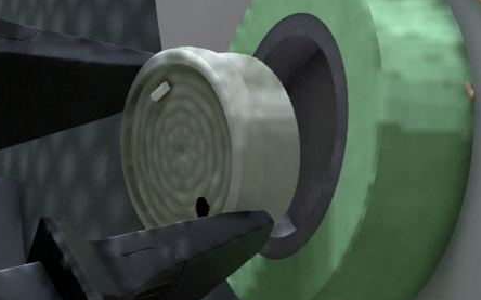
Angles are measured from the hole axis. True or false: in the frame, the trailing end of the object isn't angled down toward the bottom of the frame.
False
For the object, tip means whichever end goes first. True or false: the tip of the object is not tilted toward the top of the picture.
False
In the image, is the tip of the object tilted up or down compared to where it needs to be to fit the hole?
up
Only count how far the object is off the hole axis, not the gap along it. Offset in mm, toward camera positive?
-3 mm
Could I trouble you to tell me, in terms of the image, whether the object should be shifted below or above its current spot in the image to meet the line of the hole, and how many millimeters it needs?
Above, 4 mm
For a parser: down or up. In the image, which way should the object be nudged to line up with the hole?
up
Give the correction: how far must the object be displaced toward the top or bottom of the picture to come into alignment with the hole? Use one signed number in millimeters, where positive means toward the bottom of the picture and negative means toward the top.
-4 mm
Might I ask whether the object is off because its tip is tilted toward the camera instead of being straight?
No
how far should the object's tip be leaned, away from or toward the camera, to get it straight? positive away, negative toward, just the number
-12°
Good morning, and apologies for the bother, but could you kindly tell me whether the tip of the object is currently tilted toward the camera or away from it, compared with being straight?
Away
